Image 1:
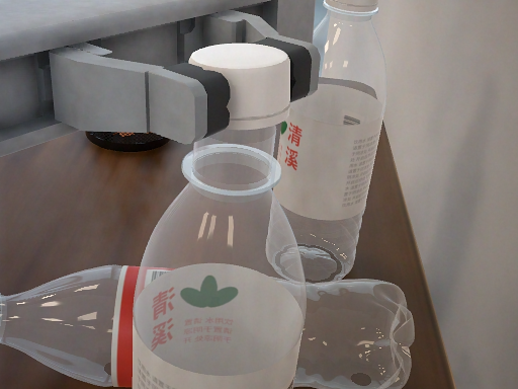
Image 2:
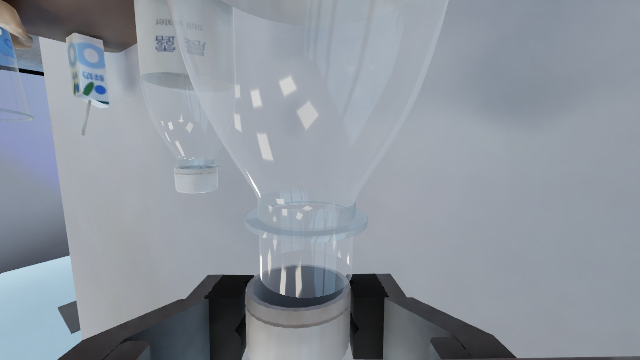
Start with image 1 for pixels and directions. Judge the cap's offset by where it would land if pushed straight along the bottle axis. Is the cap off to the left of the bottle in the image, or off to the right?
It's off to the right.
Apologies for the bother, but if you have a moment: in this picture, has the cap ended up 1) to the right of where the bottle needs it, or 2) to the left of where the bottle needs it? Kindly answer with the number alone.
1
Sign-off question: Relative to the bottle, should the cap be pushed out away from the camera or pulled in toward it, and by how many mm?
Out away from the camera, 4 mm
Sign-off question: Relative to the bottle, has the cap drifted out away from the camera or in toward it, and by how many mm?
In toward the camera, 4 mm
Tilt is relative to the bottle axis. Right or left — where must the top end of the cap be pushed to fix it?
It must be pushed to the right.
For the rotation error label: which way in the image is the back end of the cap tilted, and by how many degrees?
Left, 5°
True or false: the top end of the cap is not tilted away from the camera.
False
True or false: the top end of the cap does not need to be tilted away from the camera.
True
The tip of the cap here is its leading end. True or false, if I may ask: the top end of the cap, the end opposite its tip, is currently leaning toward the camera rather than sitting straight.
False
